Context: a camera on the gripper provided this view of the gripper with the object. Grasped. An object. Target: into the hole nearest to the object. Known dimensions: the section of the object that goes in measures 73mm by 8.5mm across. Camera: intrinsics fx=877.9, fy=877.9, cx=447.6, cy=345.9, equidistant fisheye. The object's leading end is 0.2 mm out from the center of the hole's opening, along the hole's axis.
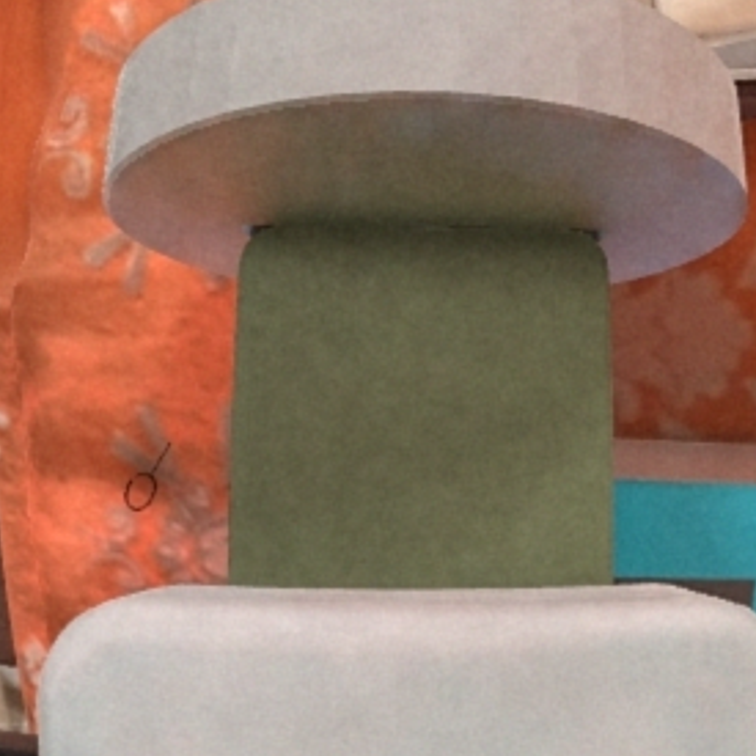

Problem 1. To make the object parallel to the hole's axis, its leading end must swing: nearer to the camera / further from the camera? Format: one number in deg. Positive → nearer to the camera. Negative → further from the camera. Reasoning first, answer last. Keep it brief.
If it were straight, the object would be seen about 73° from end-on
It's seen about 72° from end-on
Its back end leans 73 - 72 = 1° nearer to the camera, so its leading end points further from the camera
Final answer: 1

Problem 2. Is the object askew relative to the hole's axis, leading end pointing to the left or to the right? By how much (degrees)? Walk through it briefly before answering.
Leading end at (424,229)
50 mm back along its center line: (421,484)
If it were straight, that would be at (420,484)
The difference has a component of 0.8 px to the right
At about 5.28 px/mm, that's 0.8 / 5.28 = 0.2 mm
Its back end leans asin(0.2 / 50) = 0° that way
Final answer: 0 deg

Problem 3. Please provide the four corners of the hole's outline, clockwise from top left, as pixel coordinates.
(239,224), (610,230), (600,243), (247,237)

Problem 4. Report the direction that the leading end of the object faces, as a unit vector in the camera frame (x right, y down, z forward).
[0.01, -0.98, 0.17]

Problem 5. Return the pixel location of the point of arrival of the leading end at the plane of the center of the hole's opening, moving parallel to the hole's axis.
(424,228)
